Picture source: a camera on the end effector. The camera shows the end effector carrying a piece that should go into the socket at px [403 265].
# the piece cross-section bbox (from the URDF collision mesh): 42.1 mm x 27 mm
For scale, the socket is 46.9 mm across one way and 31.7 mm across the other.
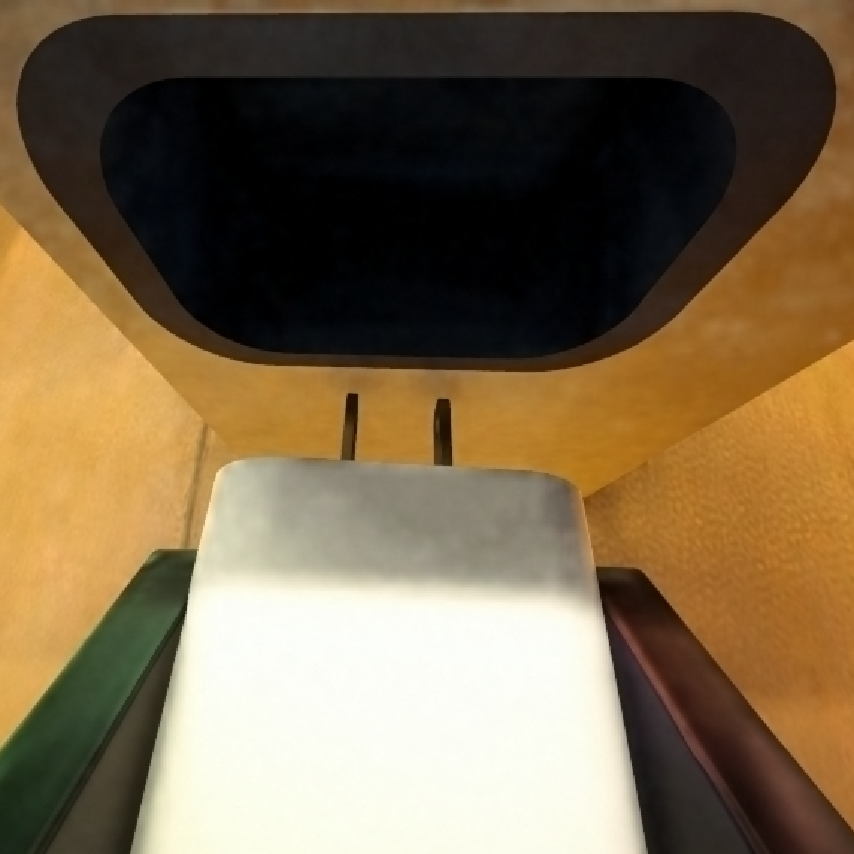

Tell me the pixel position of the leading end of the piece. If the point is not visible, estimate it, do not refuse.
(397, 401)

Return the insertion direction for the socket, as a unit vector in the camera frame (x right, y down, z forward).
[0.04, -0.93, 0.37]

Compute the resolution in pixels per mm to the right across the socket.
11.0

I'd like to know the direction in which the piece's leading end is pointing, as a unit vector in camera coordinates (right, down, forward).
[0.05, -0.87, 0.49]

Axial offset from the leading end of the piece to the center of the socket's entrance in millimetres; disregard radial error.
1.1 mm

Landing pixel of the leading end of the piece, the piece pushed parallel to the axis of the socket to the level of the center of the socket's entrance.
(397, 394)

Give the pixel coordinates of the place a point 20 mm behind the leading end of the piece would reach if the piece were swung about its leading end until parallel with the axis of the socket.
(393, 543)

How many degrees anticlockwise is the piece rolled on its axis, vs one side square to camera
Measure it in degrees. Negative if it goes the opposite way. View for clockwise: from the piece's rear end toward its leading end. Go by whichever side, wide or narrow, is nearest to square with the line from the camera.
-3

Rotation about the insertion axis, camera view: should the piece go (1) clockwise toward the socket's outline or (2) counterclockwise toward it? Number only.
2

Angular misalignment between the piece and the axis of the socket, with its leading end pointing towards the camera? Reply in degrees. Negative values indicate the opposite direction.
-8

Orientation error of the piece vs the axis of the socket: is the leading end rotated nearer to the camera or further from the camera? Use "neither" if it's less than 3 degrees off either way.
Further

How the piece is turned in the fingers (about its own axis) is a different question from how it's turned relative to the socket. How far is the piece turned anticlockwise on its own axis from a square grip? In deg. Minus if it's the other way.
-1

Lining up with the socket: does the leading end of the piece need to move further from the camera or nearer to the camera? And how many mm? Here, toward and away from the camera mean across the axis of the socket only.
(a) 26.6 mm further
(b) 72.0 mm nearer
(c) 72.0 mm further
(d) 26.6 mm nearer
d
